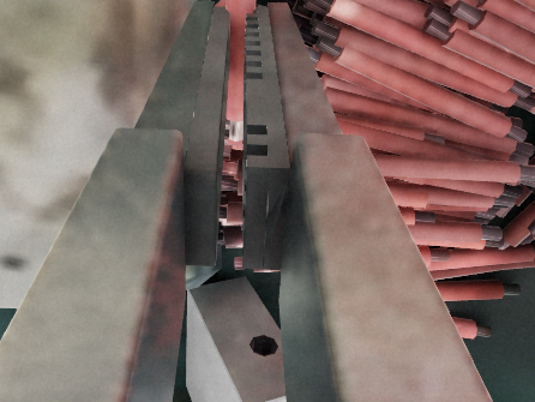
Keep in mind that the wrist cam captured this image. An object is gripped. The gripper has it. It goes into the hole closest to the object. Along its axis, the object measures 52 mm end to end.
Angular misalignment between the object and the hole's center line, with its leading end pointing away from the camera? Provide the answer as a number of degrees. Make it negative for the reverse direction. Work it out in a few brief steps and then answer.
Leading end at [236, 139]
20 mm back along its center line: [239, 42]
If it were straight, that would be at [241, 38]
The difference has a component of 2.9 px closer to the camera
At about 1.22 px/mm, that's 2.9 / 1.22 = 2.4 mm
Its back end leans asin(2.4 / 20) = 7° that way, so its leading end points farther from the camera
Final answer: 7
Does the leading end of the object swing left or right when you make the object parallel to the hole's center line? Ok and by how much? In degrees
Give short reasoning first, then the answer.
Leading end at [236, 139]
20 mm back along its center line: [239, 42]
If it were straight, that would be at [241, 38]
The difference has a component of 0.8 px left
At about 5.53 px/mm, that's 0.8 / 5.53 = 0.1 mm
Its back end leans asin(0.1 / 20) = 0° that way
Final answer: 0 deg
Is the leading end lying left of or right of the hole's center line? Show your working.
Leading end at [236, 139], hole at [263, 345]
Gap along the axis ≈ 53.5 mm
Pushed straight in, it lands at [225, 348]
Its miss has a component of 38.0 px left
Scale that way ≈ 4.24 px/mm
Offset = 38.0 / 4.24 = 9.0 mm
Final answer: Left
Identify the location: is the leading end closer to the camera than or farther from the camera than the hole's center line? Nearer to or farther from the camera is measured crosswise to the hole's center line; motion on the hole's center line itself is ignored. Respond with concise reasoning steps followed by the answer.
Leading end at [236, 139], hole at [263, 345]
Gap along the axis ≈ 53.5 mm
Pushed straight in, it lands at [225, 348]
Its miss has a component of 7.0 px closer to the camera
Scale that way ≈ 3.16 px/mm
Offset = 7.0 / 3.16 = 2.2 mm
Final answer: Closer
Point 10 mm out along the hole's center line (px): [266, 311]
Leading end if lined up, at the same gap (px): [281, 138]
